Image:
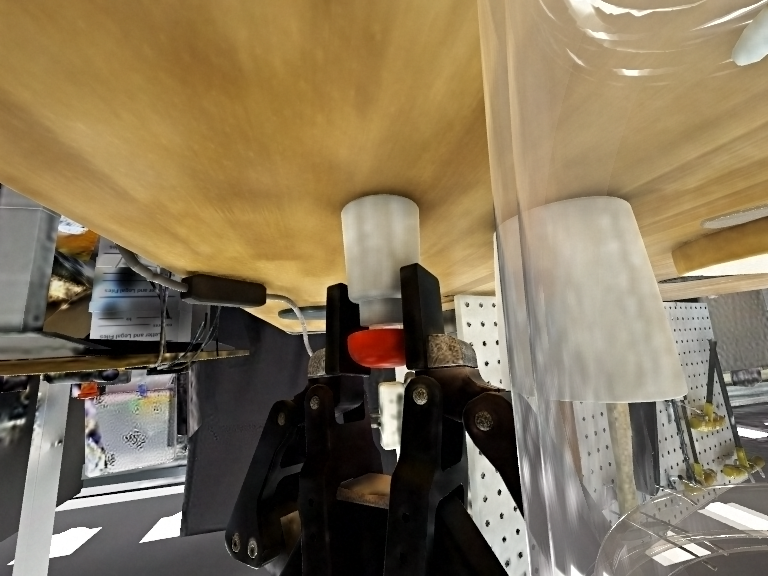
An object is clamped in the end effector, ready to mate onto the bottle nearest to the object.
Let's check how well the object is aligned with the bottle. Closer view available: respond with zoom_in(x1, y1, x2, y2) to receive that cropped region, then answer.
zoom_in(340, 290, 450, 400)
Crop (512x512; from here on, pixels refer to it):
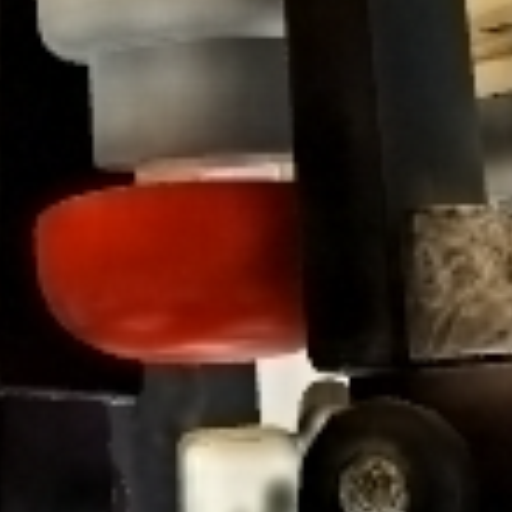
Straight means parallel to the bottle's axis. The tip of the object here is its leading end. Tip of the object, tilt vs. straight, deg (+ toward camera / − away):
-9.6°
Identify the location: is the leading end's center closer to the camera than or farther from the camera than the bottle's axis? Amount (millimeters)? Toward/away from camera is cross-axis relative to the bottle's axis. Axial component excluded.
Unclear from this view: probably between 31 mm closer and 1 mm closer. A closer look or another angle would help.
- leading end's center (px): [209, 214]
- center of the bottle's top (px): [216, 163]
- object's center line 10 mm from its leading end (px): [213, 333]
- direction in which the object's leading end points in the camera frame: [-0.04, -0.94, 0.34]
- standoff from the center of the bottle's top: 5 mm
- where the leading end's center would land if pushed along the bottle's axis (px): [206, 160]
